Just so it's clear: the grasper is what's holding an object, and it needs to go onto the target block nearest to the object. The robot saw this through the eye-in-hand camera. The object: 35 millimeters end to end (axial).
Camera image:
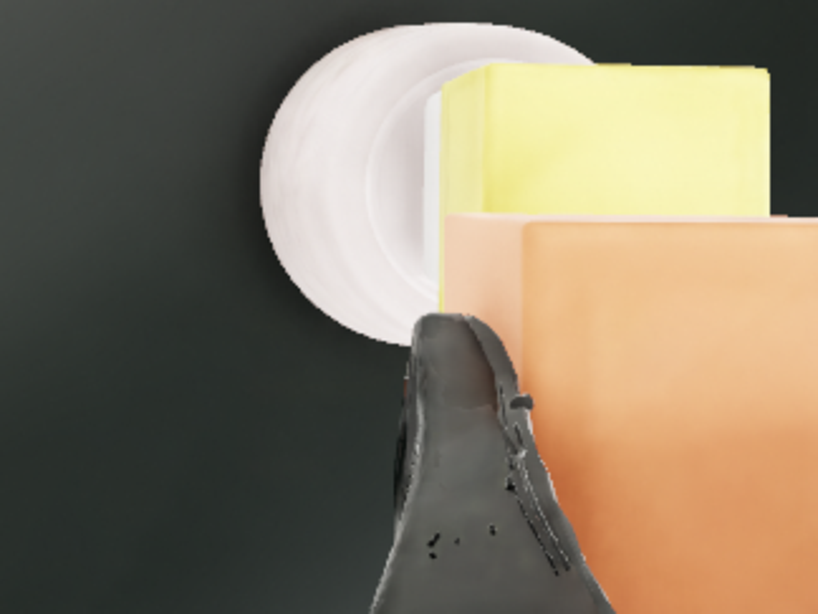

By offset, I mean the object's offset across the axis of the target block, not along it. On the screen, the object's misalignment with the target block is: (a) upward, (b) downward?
(b) downward

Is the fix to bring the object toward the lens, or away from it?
Away from the lens, 3 mm.
